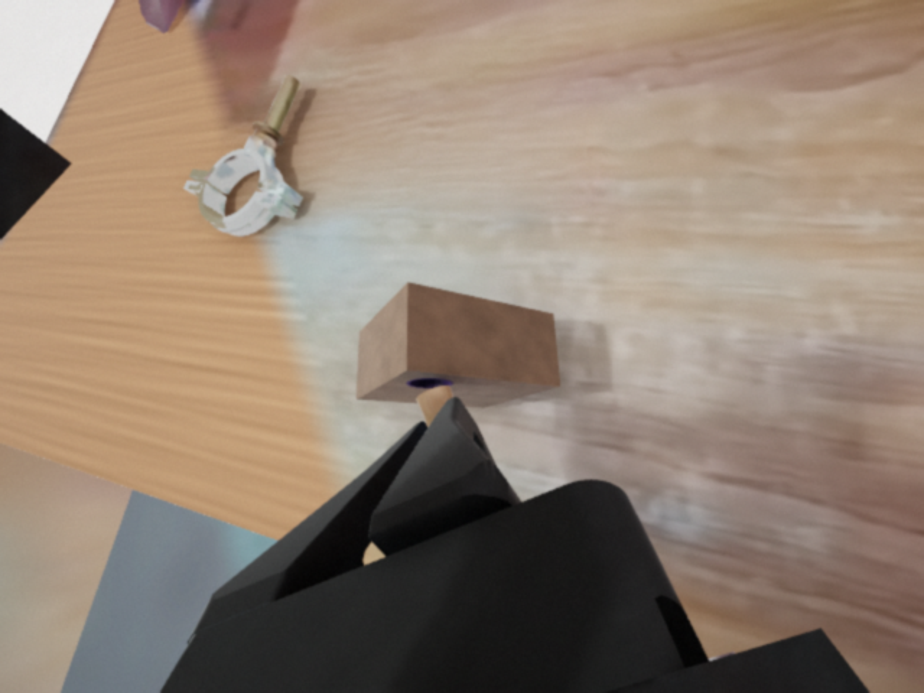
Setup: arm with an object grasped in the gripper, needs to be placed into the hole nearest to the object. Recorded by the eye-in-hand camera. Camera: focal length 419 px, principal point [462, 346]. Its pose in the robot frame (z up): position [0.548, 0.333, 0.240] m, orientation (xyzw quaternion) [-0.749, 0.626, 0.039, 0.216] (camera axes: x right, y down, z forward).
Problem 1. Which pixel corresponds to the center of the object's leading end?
[433, 392]
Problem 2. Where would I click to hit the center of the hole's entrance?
[429, 383]
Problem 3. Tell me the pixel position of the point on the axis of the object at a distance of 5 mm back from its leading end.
[438, 406]
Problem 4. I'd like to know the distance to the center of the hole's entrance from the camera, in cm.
14.9 cm
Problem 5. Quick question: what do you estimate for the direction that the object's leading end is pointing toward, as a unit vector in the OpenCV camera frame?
[-0.36, -0.88, 0.32]
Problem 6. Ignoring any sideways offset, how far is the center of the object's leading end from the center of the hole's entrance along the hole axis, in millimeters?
5 mm
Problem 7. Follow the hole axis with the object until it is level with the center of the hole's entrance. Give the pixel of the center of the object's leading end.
[433, 378]
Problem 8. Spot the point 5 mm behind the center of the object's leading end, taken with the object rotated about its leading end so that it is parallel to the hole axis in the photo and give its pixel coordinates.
[433, 407]
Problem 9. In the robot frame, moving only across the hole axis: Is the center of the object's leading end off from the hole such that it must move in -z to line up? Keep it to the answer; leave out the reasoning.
Yes
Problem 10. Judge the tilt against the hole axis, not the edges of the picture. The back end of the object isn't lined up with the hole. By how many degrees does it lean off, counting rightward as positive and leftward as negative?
+19°
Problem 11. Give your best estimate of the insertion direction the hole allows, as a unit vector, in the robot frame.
[0.97, 0.25, 0.00]
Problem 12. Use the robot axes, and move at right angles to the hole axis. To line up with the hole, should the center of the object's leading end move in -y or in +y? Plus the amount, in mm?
4 mm +y
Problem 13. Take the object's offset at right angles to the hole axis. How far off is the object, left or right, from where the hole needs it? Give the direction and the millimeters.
1 mm right
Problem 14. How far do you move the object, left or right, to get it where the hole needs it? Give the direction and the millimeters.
1 mm left
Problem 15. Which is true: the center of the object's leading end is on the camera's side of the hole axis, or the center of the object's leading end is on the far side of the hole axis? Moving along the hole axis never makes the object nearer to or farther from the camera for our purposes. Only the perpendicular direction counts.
Camera's side
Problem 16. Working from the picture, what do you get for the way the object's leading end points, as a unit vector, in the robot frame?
[0.83, 0.56, 0.07]
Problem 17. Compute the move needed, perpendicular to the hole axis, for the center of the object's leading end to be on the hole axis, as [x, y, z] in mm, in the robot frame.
[-1.0, 3.9, -6.6]
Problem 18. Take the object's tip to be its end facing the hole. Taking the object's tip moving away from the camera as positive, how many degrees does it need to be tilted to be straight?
-4°
